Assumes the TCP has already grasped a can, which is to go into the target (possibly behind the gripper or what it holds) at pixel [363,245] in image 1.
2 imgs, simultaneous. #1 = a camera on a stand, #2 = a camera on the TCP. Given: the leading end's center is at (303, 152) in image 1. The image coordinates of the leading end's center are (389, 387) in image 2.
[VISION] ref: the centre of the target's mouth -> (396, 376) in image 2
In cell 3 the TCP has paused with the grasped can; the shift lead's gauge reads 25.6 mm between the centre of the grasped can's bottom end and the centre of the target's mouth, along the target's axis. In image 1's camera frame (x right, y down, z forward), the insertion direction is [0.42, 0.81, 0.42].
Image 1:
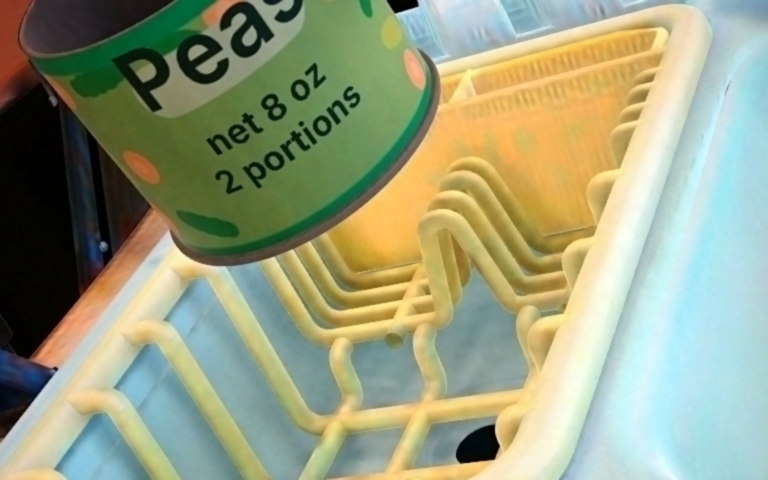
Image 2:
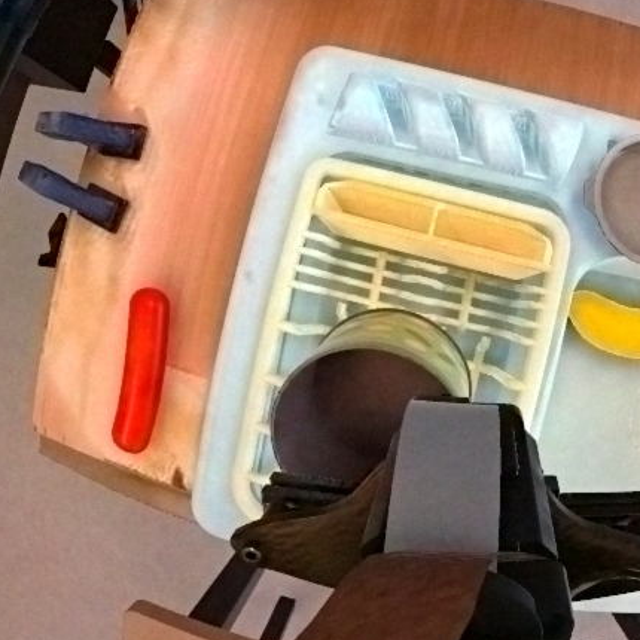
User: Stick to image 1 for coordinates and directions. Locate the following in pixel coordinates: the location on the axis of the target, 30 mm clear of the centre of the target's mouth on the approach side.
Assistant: (303, 131)
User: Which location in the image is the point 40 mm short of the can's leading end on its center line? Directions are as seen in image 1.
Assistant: (197, 6)
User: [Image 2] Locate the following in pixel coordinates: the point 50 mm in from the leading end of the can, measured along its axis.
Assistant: (369, 436)
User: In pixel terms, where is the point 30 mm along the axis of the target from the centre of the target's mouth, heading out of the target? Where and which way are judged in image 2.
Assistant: (393, 387)
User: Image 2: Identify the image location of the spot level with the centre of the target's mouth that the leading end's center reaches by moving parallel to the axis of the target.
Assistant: (392, 378)
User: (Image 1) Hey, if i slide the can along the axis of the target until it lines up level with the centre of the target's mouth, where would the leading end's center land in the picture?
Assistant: (355, 250)
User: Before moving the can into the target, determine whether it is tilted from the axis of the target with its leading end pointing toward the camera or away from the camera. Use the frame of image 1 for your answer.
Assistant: Away
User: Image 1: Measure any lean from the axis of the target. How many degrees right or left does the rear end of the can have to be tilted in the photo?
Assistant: 7° right.
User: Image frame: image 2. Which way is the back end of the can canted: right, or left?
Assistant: It's canted left.
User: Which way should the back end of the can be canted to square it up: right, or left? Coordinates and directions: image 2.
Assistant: It should be canted right.
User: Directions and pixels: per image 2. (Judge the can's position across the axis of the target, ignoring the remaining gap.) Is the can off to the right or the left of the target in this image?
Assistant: The left
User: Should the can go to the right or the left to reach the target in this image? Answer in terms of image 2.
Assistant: The right
